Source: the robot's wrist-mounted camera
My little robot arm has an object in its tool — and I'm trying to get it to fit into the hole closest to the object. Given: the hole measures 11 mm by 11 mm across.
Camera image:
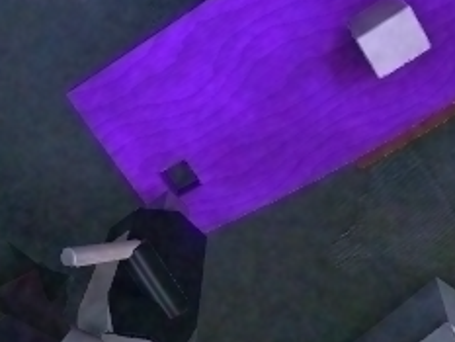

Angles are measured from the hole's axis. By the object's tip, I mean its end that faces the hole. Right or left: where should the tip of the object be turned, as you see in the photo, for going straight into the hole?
right

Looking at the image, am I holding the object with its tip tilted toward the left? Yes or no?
Yes

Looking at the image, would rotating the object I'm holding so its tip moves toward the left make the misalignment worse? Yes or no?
Yes

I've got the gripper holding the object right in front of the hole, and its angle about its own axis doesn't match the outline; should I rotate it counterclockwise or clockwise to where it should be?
Rotate it 9° clockwise.

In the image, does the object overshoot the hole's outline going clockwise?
No.

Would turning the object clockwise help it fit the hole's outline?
Yes.

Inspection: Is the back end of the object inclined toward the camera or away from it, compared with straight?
The back end is inclined 2° toward the camera.

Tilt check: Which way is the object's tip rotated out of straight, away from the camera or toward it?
The tip is rotated 2° away from the camera.

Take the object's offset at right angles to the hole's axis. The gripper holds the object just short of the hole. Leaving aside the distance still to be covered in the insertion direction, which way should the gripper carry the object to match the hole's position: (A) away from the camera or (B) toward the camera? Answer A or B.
A

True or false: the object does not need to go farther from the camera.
False

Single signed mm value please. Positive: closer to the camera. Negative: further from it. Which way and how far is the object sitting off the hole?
6.6
